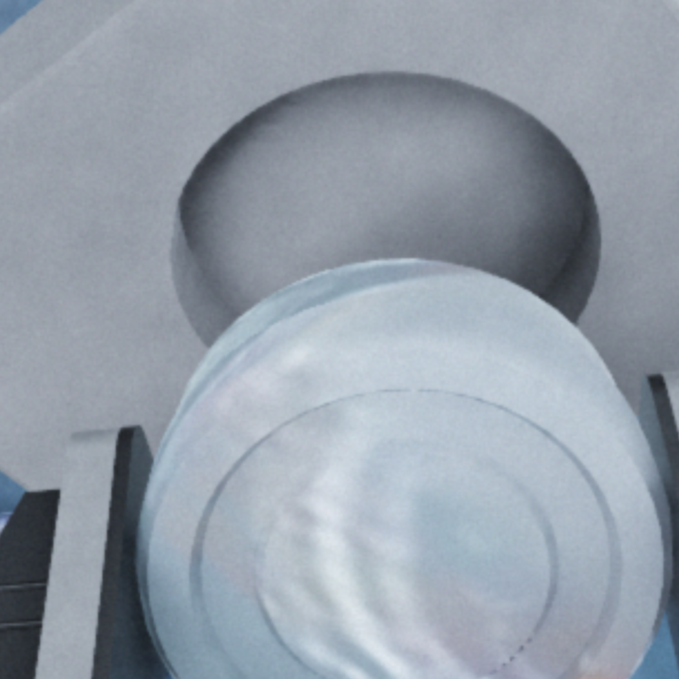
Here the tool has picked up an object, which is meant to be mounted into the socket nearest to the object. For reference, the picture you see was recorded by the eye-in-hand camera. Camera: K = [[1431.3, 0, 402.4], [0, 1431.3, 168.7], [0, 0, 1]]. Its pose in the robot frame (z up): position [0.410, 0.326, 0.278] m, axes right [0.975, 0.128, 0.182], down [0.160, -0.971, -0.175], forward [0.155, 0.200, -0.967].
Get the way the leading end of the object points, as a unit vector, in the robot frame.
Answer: [0.07, 0.51, -0.86]

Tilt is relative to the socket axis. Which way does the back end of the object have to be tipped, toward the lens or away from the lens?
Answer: Away from the lens

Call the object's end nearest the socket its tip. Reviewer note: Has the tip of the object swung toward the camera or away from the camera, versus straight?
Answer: The tip has swung 13.9° away from the camera.

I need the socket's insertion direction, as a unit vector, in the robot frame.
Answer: [0.00, 0.69, -0.72]

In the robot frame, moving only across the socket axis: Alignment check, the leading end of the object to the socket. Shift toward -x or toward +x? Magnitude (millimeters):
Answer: -x, 0.4 mm

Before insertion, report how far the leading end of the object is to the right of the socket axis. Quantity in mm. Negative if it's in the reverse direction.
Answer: 0.3
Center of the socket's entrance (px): (386,259)
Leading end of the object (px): (400,463)
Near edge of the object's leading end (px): (389,255)
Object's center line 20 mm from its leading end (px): (406,569)
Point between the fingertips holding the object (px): (400,475)
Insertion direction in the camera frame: [-0.04, -0.55, 0.84]
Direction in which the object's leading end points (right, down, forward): [-0.03, -0.33, 0.94]
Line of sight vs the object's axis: 30.9°

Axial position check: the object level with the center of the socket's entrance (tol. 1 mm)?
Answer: No
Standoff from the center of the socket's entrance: 37.2 mm
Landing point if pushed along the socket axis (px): (389,262)
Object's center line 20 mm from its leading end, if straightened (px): (409,607)
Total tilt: 13.9°
